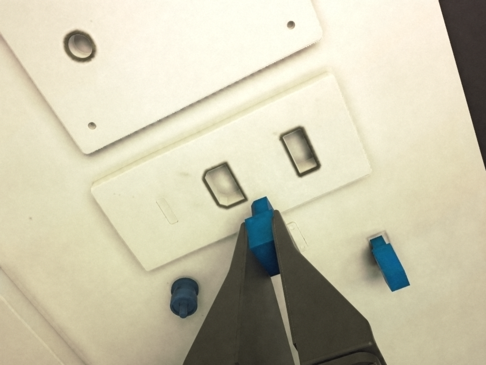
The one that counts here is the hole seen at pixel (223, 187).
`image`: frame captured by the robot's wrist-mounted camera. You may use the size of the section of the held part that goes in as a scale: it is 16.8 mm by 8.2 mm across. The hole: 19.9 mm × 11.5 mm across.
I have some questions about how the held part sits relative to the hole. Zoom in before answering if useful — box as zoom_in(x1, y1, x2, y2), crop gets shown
zoom_in(170, 150, 360, 340)
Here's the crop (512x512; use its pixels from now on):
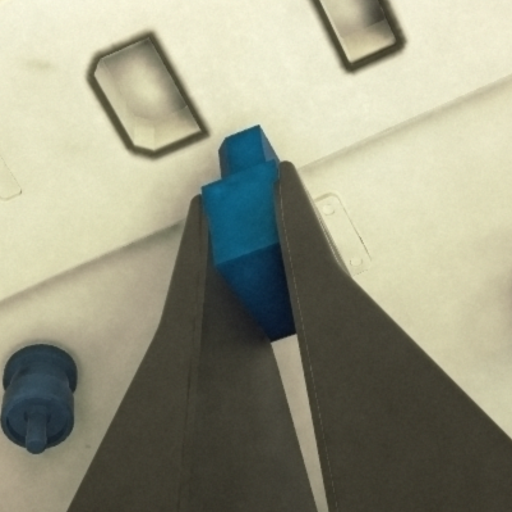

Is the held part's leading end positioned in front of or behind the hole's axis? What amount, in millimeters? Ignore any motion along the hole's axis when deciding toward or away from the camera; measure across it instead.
Behind, 8.1 mm

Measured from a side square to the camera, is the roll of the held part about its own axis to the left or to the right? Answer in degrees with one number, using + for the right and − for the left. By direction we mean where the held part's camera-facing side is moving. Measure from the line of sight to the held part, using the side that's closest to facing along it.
-15

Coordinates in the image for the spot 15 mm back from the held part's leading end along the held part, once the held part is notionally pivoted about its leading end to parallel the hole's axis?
[265, 214]

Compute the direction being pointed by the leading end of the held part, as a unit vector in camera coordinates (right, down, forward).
[-0.09, -0.67, 0.74]

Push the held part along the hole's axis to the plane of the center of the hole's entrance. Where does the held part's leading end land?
[248, 130]

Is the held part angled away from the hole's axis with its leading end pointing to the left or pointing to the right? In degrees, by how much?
0°

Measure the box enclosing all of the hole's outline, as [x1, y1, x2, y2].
[96, 39, 200, 152]

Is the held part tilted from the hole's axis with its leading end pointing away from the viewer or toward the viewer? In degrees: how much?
Toward, 16°

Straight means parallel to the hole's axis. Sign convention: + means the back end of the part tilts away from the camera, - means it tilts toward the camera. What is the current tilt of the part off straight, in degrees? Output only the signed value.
+16

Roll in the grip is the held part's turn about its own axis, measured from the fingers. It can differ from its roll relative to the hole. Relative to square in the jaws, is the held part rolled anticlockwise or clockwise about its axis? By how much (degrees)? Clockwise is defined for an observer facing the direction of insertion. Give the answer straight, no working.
Clockwise, 2°

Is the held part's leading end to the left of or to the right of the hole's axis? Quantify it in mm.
Right, 16.7 mm

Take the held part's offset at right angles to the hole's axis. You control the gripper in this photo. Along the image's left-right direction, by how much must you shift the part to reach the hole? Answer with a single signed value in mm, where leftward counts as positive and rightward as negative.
+16.7 mm

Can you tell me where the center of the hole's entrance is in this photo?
[145, 100]
